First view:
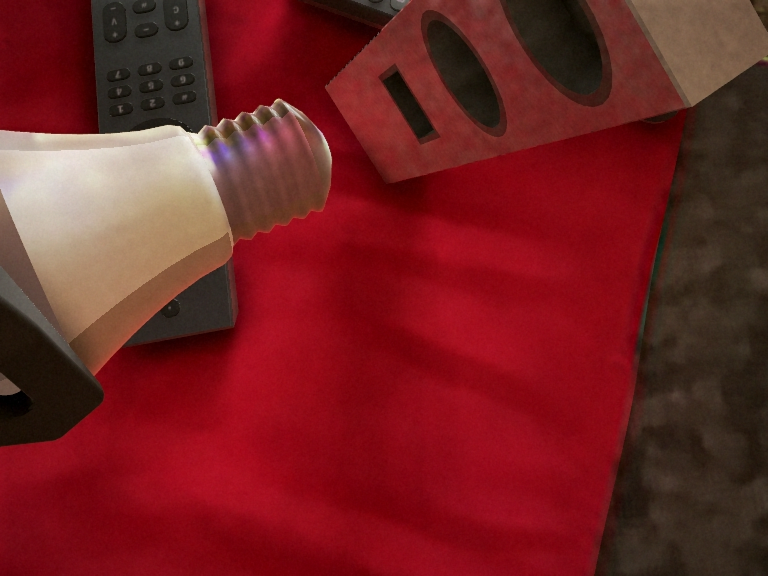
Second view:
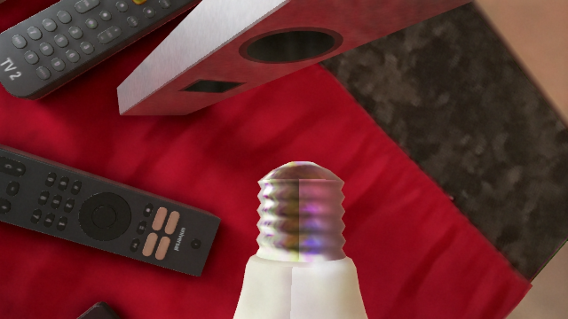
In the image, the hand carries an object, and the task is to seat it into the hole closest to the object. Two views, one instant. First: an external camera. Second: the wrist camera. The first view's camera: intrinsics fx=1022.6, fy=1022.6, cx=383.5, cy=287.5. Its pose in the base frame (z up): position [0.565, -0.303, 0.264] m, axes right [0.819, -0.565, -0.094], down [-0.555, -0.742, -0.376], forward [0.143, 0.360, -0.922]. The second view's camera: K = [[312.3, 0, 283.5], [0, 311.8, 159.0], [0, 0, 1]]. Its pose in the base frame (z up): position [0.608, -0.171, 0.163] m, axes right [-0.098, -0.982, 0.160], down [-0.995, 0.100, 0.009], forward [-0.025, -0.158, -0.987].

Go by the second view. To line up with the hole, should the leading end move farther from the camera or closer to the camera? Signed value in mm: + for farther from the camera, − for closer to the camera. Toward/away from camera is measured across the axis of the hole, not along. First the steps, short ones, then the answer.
The second view: leading end at (301,163), hole at (290,48)
The first view: leading end at (323,146), hole at (462,74)
Let g be the gap along the axis, d the offset away from the second view's camera, and s the offset to the right in the second view
s ≈ -0.3 mm
In the second view it looks 33.6 mm out along the axis: 0.95 g + 0.31 d = 33.6
In the first view it looks -3.4 mm across the axis (down is positive): 0.66 d + 0.75 s = -3.4
Solving: g = 36.9 mm, d = -4.8 mm
Answer: 4.8
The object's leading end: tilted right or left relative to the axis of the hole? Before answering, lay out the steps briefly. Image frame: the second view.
Leading end at (301,163)
30 mm back along its center line: (300,264)
If it were straight, that would be at (310,259)
The difference has a component of 9.8 px left
At about 3.32 px/mm, that's 9.8 / 3.32 = 3.0 mm
Its back end leans asin(3.0 / 30) = 6° that way, so its leading end points right
Answer: Right
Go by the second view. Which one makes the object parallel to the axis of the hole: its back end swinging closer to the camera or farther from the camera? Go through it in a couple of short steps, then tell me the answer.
If it were straight, the object would be seen about 92° from end-on
It's seen about 82° from end-on
Its back end leans 92 - 82 = 10° closer to the camera, so its leading end points farther from the camera
Answer: Farther
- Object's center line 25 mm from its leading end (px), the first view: (218,186)
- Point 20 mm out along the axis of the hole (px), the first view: (391,121)
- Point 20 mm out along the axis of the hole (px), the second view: (296,110)
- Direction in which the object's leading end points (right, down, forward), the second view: [0.01, -0.99, 0.16]
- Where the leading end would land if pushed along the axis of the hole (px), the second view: (289,43)
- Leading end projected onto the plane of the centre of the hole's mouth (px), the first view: (459,59)
